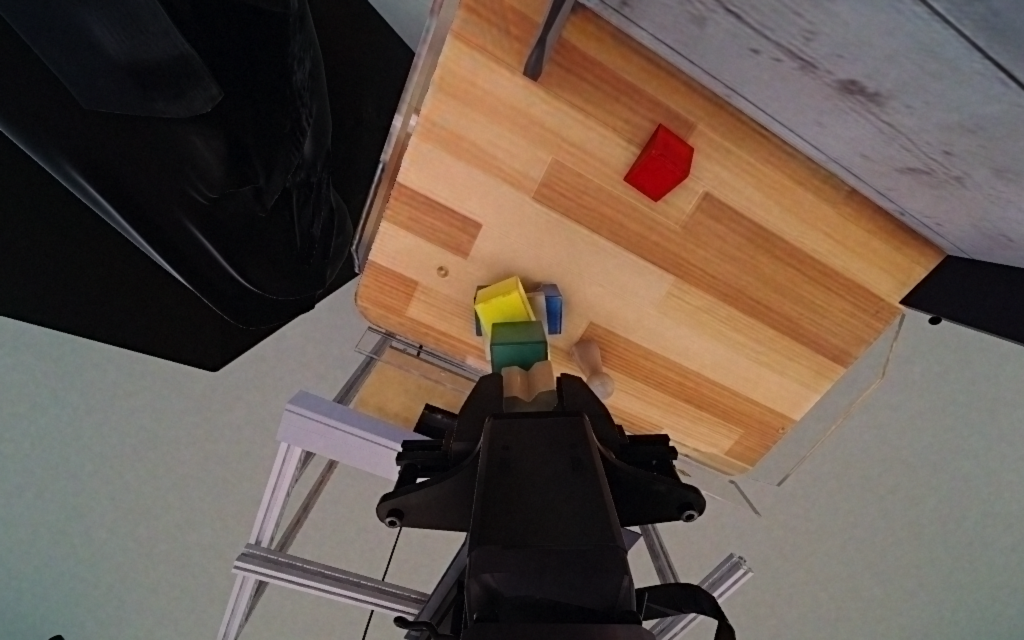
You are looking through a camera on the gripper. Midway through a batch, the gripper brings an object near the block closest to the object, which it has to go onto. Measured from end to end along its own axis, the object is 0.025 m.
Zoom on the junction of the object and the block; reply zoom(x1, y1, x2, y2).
zoom(460, 310, 600, 450)
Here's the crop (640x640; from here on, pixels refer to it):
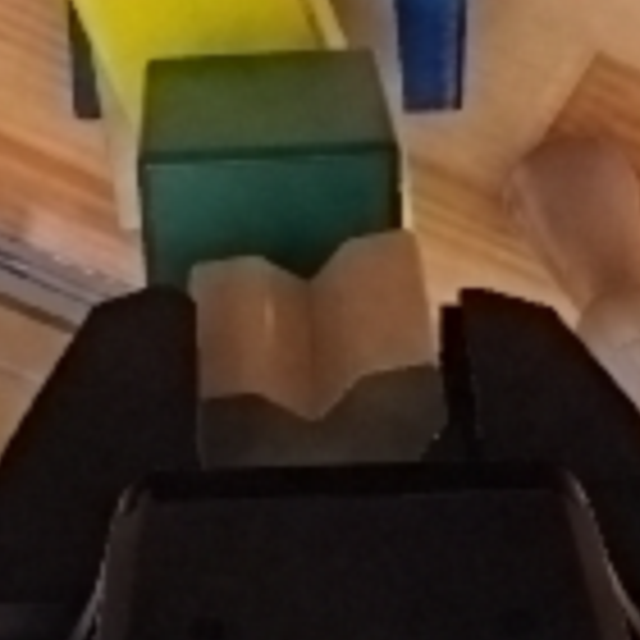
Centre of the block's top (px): [273, 266]
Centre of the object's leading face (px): [321, 340]
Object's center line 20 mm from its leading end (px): [328, 454]
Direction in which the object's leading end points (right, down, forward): [0.01, -0.40, 0.92]
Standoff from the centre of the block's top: 8.1 mm
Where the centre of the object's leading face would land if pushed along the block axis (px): [316, 301]
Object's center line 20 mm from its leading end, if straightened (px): [335, 451]
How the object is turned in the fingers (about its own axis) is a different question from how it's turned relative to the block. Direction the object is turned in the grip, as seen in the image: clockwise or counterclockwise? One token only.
counterclockwise
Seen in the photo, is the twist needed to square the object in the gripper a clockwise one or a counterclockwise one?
It's a clockwise twist.
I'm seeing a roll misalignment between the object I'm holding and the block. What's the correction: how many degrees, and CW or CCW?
8° CW
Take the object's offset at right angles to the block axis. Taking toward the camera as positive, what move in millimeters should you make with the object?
5.2 mm
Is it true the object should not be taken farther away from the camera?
Yes
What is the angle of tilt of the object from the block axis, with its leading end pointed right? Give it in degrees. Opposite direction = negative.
2
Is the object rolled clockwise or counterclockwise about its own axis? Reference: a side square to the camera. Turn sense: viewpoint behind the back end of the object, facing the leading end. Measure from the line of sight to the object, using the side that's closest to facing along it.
Counterclockwise
